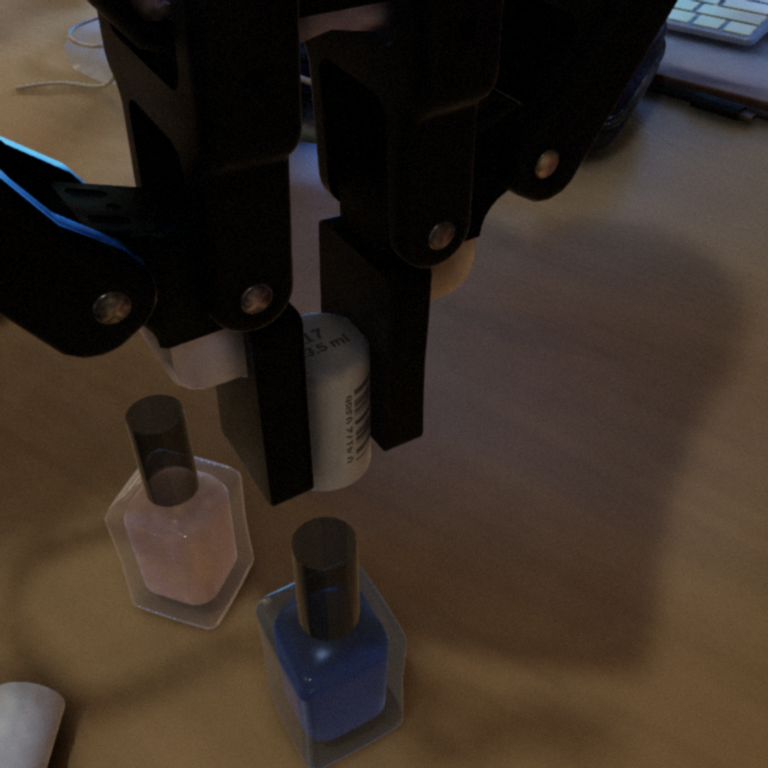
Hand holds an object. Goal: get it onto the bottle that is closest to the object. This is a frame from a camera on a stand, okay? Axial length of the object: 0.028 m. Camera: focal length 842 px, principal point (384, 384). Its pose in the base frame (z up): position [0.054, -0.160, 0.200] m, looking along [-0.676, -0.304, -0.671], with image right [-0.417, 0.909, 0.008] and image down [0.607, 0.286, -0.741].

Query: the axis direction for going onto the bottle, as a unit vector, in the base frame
[0.00, 0.00, -1.00]
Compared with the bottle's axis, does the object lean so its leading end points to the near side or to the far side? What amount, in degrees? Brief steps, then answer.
If it were straight, the object would be seen about 43° from end-on
It's seen about 42° from end-on
Its rear end leans 43 - 42 = 1° to the near side, so its leading end points to the far side
=> far side, 1°
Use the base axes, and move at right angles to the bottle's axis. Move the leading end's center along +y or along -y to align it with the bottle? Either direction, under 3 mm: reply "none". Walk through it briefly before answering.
Move right ≈ -0.9 mm, along [-0.51, 0.86, 0.00]
Move to the far side ≈ -4.9 mm, along [-0.86, -0.51, 0.00]
y: -0.9 × 0.86 + -4.9 × -0.51 = 1.7 mm
=> none
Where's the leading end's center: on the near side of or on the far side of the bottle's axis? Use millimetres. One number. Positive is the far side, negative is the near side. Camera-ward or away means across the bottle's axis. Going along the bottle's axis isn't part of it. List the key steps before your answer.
Leading end at (324, 456), bottle at (324, 542)
Gap along the axis ≈ 19.6 mm
Pushed straight on, it lands at (328, 522)
Its miss has a component of 19.7 px to the far side
Scale that way ≈ 4.03 px/mm
Offset = 19.7 / 4.03 = 4.9 mm
=> 4.9
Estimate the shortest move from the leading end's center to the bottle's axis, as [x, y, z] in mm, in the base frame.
[4.7, 1.6, 0.0]
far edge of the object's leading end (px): (322, 422)
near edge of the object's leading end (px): (326, 492)
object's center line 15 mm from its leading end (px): (321, 397)
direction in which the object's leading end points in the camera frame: [-0.01, 0.73, 0.68]
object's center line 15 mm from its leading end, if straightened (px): (320, 396)
